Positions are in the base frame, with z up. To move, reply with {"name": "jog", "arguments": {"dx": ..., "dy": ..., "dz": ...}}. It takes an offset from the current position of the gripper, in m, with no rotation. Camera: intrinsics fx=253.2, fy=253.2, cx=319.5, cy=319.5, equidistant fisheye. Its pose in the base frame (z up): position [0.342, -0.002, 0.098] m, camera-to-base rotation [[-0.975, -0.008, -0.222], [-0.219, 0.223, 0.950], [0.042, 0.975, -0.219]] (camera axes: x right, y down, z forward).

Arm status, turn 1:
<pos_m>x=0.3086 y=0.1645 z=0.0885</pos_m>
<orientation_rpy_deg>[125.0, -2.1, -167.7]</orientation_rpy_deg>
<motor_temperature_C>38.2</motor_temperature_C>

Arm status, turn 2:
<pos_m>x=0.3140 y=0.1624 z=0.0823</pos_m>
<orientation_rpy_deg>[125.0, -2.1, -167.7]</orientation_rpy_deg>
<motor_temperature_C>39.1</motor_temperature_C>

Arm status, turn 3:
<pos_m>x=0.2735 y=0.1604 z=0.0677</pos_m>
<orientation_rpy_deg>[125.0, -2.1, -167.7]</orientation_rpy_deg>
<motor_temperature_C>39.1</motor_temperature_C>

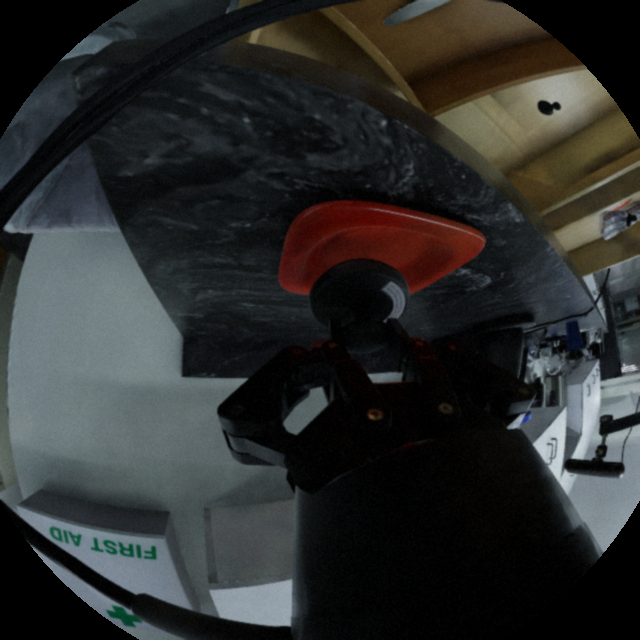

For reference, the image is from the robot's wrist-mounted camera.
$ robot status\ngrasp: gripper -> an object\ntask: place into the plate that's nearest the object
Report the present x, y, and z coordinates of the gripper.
x=0.2735 y=0.1604 z=0.0677

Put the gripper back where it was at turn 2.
{"name": "jog", "arguments": {"dx": 0.0405, "dy": 0.0020, "dz": 0.0146}}

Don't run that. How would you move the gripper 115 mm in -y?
{"name": "jog", "arguments": {"dx": 0.0000, "dy": -0.1150, "dz": 0.0000}}
